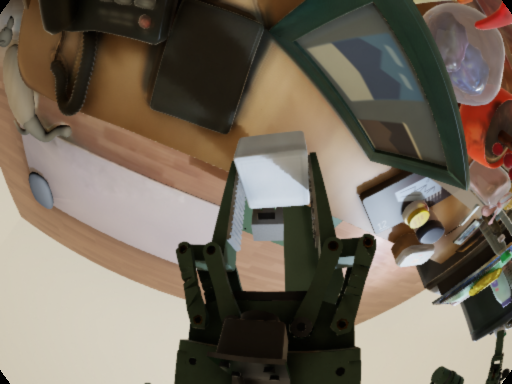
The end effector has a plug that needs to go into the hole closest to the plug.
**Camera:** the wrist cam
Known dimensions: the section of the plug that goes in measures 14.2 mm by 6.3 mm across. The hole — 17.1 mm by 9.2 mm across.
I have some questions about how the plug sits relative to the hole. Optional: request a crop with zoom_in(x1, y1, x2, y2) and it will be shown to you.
zoom_in(220, 130, 320, 230)
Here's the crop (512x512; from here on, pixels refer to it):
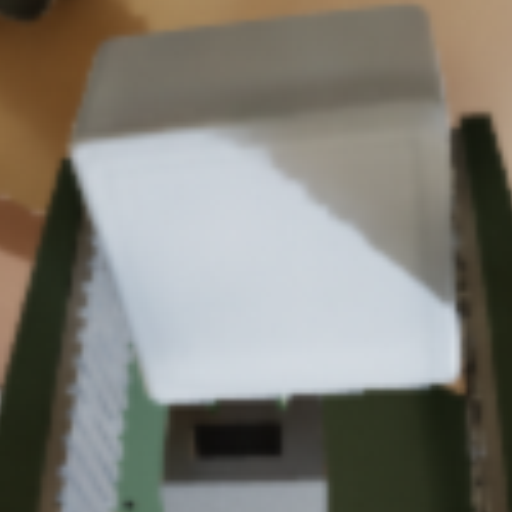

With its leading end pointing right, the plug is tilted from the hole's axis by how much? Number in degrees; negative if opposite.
6.5

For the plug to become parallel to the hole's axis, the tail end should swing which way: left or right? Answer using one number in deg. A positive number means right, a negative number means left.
6.5

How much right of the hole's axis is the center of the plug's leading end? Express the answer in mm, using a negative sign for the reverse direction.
2.9

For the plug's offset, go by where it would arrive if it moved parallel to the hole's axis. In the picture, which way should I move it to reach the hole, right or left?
left

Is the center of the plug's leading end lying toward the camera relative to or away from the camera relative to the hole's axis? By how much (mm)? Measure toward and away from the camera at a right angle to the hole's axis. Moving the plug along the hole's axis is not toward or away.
away, 2.5 mm

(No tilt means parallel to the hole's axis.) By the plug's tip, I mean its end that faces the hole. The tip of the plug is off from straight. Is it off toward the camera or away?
away

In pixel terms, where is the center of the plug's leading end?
(248, 399)

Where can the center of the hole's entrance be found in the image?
(236, 440)

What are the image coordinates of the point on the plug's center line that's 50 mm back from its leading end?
(197, 186)

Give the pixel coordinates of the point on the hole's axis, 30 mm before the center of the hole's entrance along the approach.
(226, 317)

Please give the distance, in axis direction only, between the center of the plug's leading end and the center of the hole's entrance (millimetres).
8.0 mm

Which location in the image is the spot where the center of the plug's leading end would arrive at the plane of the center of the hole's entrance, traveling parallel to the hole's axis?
(250, 429)

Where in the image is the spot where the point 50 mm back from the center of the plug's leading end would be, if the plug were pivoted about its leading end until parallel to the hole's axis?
(232, 169)

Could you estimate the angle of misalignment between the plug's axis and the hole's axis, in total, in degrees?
7.7°
